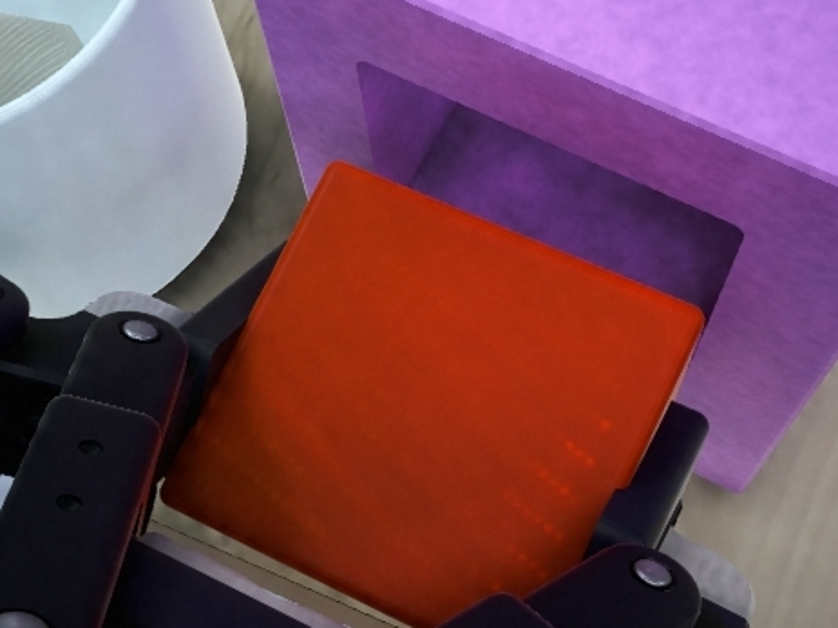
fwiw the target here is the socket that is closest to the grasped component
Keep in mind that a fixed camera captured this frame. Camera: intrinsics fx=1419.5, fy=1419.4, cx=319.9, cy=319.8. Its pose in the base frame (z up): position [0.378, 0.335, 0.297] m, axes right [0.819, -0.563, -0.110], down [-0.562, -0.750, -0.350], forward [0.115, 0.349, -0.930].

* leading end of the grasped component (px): (521, 281)
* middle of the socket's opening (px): (535, 228)
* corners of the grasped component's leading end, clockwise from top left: (333, 148), (712, 303), (678, 392), (381, 264)
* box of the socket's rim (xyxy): [354, 55, 746, 372]
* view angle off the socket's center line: 67.8 degrees
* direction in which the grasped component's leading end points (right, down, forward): [0.44, -0.88, 0.16]
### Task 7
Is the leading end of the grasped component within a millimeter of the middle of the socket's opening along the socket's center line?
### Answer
no
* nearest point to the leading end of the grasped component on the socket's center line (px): (511, 270)
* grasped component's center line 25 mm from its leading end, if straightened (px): (437, 429)
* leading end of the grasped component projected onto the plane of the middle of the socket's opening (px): (544, 238)
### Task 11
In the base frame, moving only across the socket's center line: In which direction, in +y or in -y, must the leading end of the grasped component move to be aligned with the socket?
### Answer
+y
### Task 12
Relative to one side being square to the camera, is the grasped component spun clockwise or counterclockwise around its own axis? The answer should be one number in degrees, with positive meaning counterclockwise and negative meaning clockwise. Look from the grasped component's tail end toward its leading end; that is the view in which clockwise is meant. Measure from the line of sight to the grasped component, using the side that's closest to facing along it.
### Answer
8.2
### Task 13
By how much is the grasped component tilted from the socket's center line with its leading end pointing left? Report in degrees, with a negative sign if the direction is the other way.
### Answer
3.8
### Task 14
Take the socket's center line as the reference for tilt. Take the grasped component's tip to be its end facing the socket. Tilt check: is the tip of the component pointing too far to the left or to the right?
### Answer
left
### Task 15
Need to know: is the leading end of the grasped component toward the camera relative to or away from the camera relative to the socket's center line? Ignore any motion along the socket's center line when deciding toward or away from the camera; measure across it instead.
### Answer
away
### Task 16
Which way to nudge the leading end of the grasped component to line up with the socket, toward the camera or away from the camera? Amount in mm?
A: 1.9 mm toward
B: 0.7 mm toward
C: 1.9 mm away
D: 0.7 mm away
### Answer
A
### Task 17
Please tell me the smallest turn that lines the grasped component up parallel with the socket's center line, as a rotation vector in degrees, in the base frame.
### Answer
[-3, 6, -3]
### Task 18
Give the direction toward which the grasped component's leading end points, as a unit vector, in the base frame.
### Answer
[0.88, 0.47, 0.11]
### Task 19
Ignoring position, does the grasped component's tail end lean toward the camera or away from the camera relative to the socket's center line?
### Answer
away
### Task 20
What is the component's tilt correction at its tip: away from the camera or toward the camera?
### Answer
The tip needs 5.8° away from the camera.
